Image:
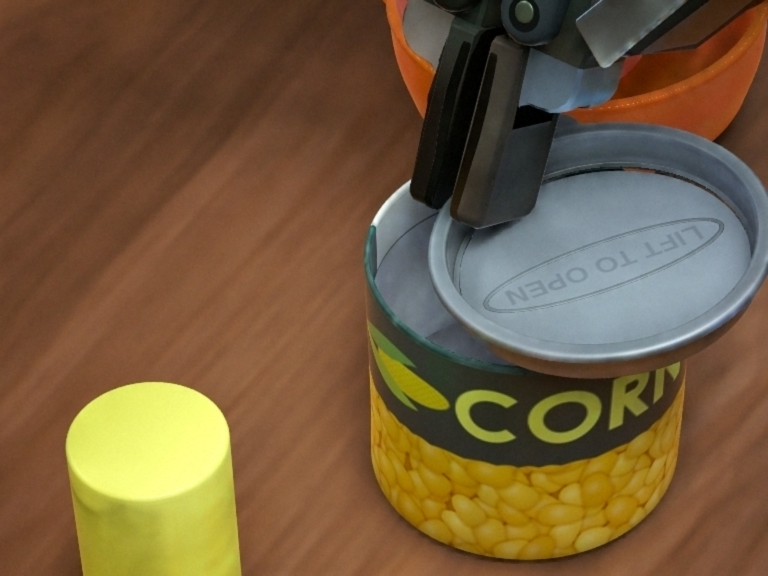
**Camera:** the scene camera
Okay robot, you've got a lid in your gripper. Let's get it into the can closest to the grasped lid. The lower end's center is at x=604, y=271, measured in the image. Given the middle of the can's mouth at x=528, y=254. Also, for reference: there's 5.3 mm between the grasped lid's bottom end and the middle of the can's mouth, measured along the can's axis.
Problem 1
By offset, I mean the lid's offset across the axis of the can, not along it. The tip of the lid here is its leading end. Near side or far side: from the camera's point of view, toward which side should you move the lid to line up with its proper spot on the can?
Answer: Far side

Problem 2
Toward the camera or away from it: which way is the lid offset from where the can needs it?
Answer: Toward

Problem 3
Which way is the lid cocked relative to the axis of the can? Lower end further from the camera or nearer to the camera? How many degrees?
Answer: Nearer, 0.8 degrees

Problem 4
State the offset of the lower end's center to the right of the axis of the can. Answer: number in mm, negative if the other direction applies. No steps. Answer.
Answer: 14.8

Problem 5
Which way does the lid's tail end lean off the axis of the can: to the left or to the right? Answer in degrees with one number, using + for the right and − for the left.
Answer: -6.7

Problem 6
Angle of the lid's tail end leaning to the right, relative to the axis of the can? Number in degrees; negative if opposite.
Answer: -6.7
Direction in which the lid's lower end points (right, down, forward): [0.14, 0.74, 0.66]
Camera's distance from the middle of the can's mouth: 55.9 cm
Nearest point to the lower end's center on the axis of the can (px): x=529, y=234
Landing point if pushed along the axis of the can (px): x=603, y=291
